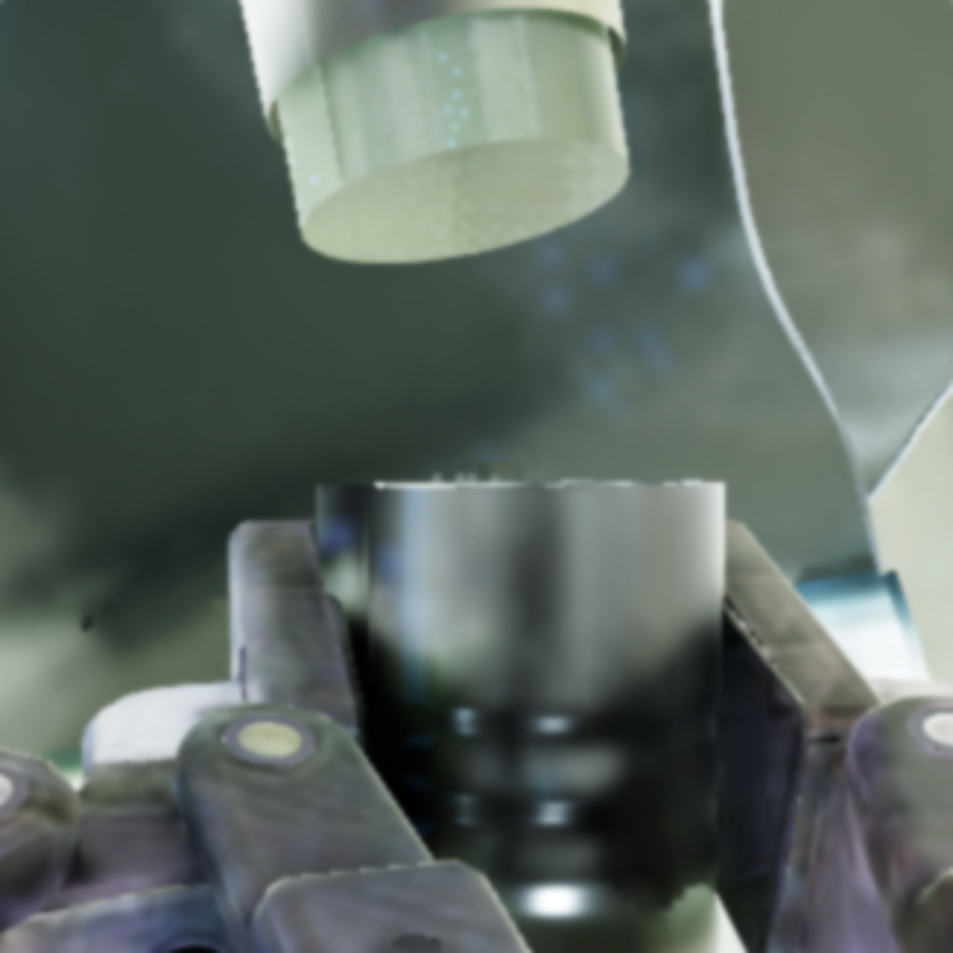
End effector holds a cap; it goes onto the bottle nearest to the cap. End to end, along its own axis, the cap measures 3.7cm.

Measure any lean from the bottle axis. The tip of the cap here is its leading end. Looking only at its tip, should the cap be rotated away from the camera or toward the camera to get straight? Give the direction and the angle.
Away from the camera, 11°
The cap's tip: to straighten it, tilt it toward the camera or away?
Away, by 11°.
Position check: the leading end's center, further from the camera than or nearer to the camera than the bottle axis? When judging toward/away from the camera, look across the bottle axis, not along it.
Nearer
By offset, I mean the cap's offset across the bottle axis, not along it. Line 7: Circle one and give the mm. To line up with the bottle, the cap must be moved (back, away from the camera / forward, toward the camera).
Back, away from the camera, 8 mm
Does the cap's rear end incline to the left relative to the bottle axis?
Yes
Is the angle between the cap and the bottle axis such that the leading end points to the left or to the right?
Right
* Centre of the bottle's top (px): (463, 205)
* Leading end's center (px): (515, 483)
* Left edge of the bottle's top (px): (301, 238)
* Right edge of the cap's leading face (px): (722, 482)
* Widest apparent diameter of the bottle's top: 333 px
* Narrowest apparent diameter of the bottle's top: 106 px
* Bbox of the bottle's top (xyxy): [302, 138, 628, 263]
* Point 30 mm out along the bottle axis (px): (522, 550)
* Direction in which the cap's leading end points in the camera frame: [-0.01, -1.00, -0.04]
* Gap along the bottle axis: 26 mm
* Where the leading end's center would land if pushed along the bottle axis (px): (462, 172)
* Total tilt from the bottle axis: 15°
